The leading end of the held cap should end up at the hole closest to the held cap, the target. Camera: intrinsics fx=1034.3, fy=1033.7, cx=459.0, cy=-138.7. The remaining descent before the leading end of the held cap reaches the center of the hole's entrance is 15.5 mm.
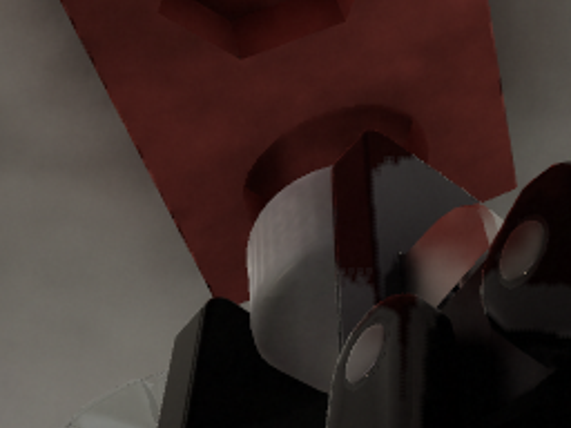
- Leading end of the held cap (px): [349, 246]
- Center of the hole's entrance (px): [338, 175]
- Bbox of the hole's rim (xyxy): [242, 105, 428, 241]
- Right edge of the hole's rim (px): [428, 139]
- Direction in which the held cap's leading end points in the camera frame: [-0.20, -0.36, 0.91]
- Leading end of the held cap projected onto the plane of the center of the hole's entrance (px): [320, 160]
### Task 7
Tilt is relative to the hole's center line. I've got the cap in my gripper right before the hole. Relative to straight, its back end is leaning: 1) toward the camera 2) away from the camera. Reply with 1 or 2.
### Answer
1
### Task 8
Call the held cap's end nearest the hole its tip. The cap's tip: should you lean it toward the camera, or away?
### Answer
toward
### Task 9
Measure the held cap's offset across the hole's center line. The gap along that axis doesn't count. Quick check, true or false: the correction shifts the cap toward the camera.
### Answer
False
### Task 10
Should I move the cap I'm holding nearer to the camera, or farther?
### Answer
I should move it farther.
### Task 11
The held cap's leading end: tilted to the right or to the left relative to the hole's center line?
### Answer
Right
